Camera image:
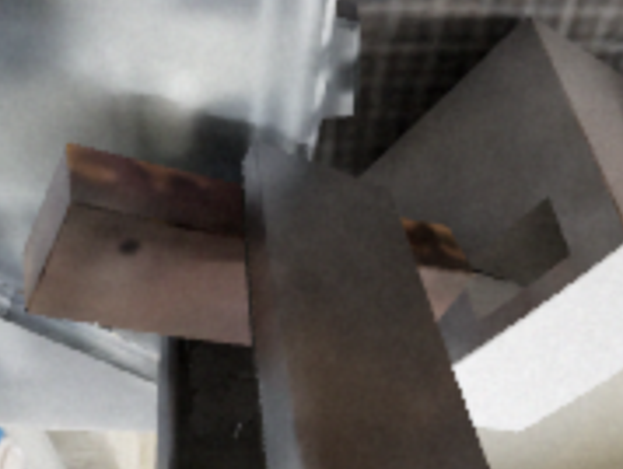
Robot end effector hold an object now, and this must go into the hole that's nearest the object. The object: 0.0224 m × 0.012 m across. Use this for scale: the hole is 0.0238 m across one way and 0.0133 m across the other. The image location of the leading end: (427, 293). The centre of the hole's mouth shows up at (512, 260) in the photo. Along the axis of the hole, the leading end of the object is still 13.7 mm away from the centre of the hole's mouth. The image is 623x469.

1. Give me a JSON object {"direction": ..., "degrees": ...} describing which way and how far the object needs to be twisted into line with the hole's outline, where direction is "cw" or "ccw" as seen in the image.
{"direction": "cw", "degrees": 11}
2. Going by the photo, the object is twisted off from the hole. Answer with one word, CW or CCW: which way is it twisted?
CCW
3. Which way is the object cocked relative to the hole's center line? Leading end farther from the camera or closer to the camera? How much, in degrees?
1° farther
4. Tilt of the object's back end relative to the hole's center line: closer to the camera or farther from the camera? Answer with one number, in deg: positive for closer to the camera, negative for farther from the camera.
+1
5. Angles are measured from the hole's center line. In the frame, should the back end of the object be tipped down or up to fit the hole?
up
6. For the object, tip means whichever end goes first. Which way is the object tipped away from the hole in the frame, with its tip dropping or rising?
rising
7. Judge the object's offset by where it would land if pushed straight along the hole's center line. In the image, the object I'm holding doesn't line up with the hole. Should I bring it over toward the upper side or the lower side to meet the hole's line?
upper
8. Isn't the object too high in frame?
No
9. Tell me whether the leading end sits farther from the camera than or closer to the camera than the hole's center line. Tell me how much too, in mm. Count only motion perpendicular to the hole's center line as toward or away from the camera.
4 mm farther
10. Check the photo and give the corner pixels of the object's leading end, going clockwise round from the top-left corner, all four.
(448, 225), (477, 274), (406, 359), (382, 309)
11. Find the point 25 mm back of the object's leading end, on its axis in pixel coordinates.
(305, 277)
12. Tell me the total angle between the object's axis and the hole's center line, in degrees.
8
